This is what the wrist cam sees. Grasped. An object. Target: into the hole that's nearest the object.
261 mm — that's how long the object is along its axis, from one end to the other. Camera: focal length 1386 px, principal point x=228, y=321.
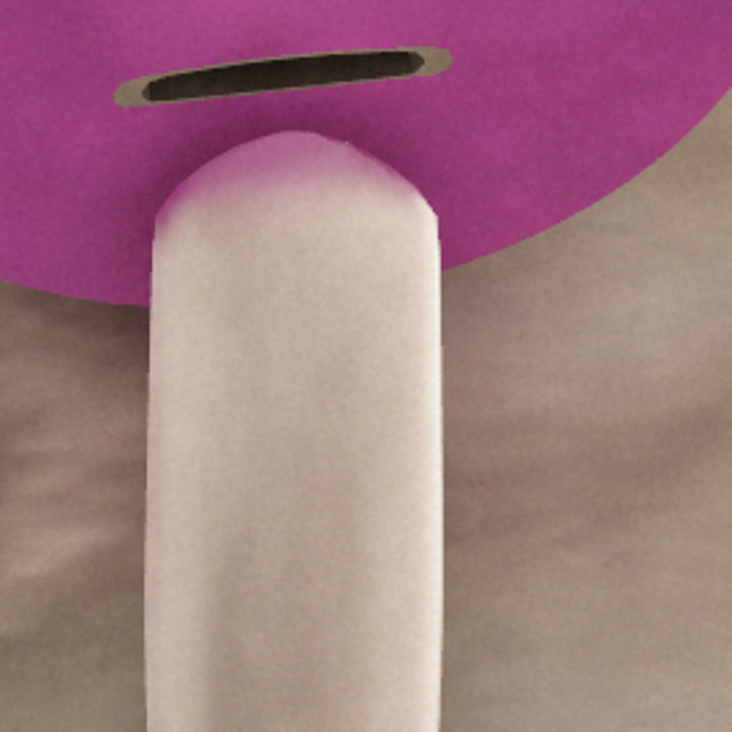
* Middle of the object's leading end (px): x=293, y=135
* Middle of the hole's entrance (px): x=283, y=73
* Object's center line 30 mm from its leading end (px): x=300, y=649
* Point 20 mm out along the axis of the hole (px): x=325, y=365
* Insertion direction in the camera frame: [-0.10, -0.88, 0.46]
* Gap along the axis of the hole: 4.7 mm
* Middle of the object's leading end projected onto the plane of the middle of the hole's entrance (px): x=284, y=71
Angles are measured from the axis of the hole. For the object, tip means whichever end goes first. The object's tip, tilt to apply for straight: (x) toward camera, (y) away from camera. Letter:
y
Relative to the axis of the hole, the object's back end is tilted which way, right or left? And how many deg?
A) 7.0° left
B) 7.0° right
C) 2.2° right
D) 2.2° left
A
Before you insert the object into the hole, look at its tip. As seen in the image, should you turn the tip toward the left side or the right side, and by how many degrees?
The left side, 7.0 degrees
